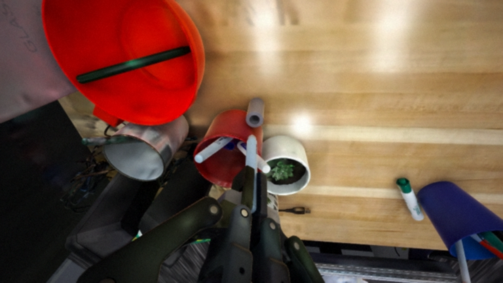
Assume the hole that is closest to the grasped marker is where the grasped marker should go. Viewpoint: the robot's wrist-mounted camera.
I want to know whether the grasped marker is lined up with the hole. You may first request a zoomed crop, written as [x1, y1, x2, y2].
[190, 90, 290, 190]
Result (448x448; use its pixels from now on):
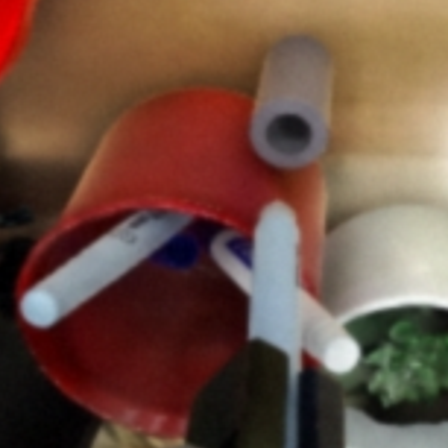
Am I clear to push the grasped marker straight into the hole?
Not yet. Tilt the grasped marker's back end 3.7° left and 3.1° away from the camera, pivoting on its leading end. Then push it straight in.
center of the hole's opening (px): (288, 134)
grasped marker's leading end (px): (277, 201)
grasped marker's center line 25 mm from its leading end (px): (276, 258)
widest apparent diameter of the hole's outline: 46 px
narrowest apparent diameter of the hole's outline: 41 px
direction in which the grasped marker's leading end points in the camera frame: [0.01, -0.53, 0.85]
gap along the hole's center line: 35.1 mm
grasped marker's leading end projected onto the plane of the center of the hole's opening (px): (287, 134)
